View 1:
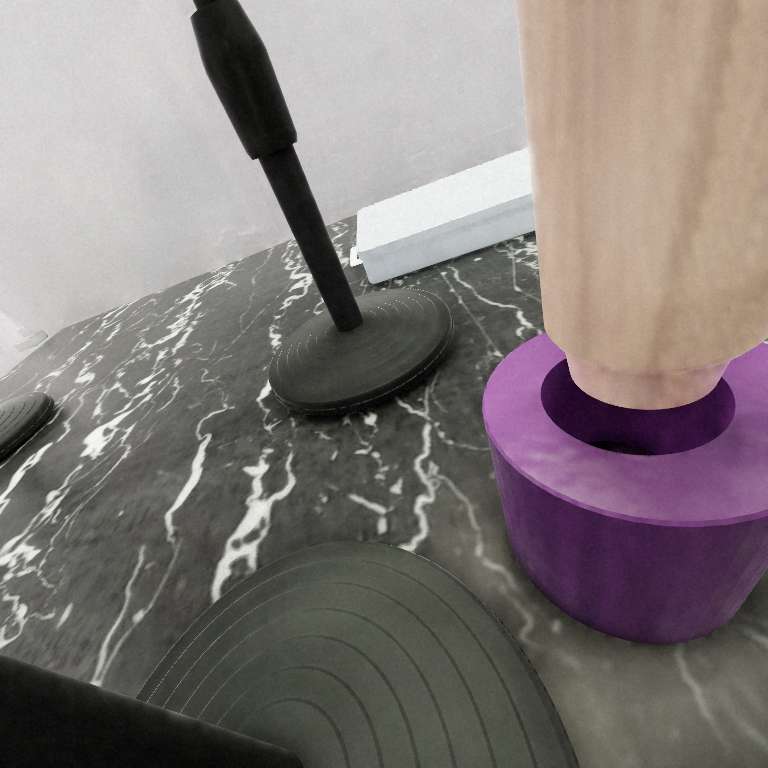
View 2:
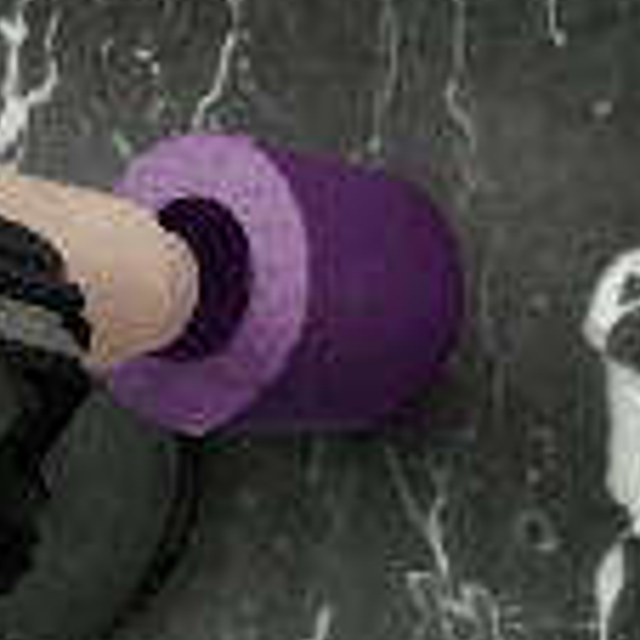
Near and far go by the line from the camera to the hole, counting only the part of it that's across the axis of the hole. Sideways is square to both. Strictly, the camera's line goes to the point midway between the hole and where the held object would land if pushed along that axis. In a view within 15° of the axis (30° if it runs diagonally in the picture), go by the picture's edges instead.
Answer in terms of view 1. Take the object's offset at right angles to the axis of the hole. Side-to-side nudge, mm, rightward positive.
-1.3 mm
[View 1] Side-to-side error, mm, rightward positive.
1.3 mm
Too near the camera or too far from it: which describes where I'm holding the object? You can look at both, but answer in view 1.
Too near the camera.
